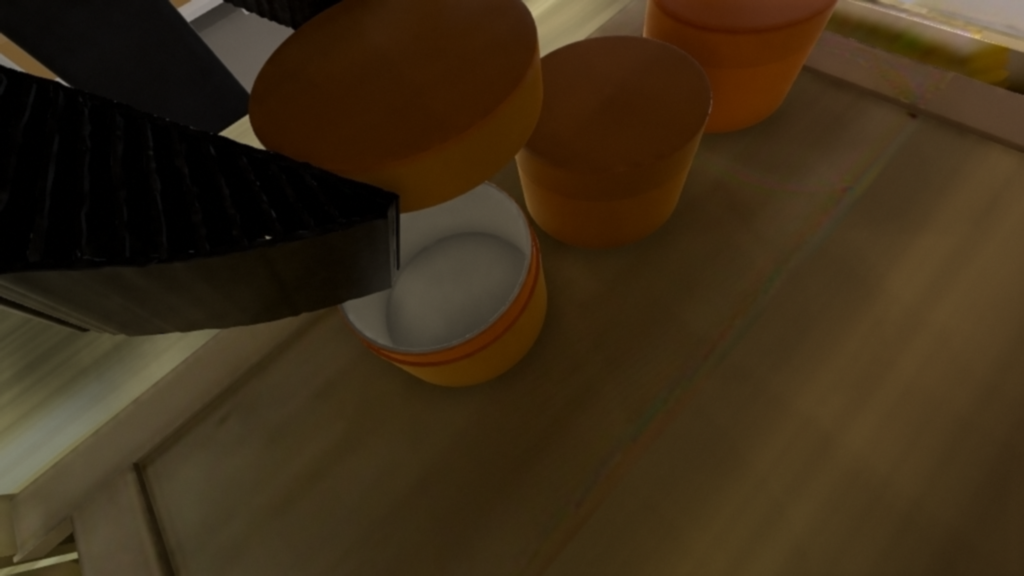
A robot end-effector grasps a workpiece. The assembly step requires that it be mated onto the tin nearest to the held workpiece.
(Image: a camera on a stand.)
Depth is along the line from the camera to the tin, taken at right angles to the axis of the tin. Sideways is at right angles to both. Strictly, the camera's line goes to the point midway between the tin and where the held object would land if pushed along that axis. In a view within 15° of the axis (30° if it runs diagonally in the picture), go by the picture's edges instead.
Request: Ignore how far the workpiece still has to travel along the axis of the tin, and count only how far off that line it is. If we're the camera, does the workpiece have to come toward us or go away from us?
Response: toward us
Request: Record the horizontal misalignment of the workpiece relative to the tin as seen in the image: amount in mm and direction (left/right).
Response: 11.5 mm right
